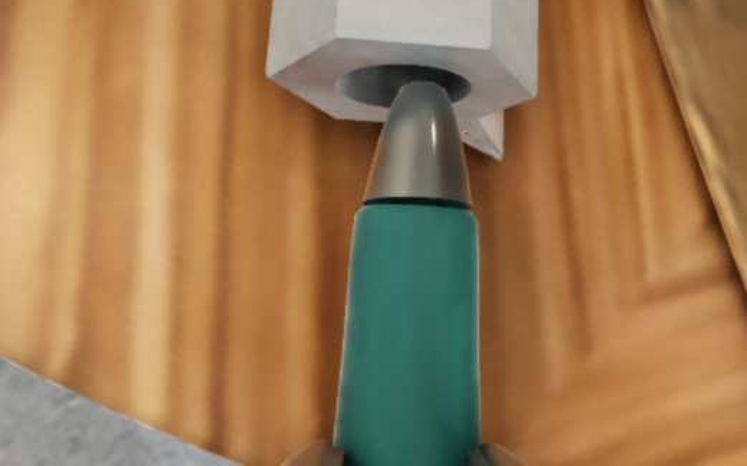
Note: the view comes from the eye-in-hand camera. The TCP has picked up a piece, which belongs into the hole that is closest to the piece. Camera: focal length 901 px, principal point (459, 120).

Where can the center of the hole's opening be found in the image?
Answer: (403, 87)

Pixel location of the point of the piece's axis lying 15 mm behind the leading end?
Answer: (414, 267)

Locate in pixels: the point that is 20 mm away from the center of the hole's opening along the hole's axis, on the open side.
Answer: (391, 319)

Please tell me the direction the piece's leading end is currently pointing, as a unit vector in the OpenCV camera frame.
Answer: [0.03, -0.97, 0.25]

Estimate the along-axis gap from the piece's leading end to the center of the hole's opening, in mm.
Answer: 1

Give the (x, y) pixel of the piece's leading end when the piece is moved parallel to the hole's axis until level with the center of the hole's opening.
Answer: (423, 71)

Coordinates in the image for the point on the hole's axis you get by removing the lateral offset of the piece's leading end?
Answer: (402, 101)

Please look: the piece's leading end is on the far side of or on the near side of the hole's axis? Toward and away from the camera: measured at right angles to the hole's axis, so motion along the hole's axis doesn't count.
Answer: near side

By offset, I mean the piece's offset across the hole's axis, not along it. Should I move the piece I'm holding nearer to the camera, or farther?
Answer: I should move it farther.

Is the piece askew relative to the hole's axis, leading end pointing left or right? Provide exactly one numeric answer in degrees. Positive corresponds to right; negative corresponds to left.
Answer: 0

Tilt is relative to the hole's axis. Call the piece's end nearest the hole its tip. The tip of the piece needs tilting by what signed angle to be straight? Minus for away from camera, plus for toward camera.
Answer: -4°
